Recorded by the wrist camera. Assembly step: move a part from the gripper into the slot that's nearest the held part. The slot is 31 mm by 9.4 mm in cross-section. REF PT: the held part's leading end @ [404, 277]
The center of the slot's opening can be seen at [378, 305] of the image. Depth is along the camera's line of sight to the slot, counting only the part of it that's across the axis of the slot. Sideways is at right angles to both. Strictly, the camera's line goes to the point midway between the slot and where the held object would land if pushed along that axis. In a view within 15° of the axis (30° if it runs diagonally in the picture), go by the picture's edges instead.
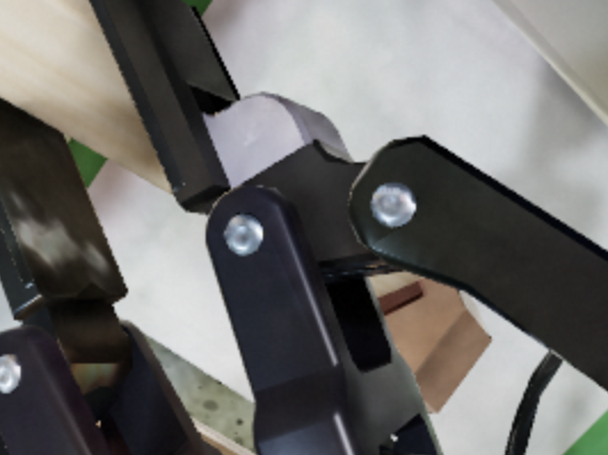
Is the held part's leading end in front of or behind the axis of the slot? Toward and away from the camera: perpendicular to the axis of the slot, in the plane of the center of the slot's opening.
in front

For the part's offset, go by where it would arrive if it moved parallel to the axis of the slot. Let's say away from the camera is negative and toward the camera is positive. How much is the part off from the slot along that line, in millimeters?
+10 mm

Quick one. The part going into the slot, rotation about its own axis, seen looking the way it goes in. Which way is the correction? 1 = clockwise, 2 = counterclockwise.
2

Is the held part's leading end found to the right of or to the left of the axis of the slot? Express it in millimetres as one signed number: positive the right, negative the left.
+12

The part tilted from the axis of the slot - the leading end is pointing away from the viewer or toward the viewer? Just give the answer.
away

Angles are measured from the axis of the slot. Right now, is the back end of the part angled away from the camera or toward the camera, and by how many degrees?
Toward the camera, 12 degrees

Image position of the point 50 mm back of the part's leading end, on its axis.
[332, 232]

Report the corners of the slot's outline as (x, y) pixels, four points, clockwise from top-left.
[334, 314], [415, 273], [424, 295], [341, 337]

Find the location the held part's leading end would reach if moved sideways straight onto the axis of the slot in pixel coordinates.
[357, 284]

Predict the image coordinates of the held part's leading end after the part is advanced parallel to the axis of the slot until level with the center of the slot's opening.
[423, 300]
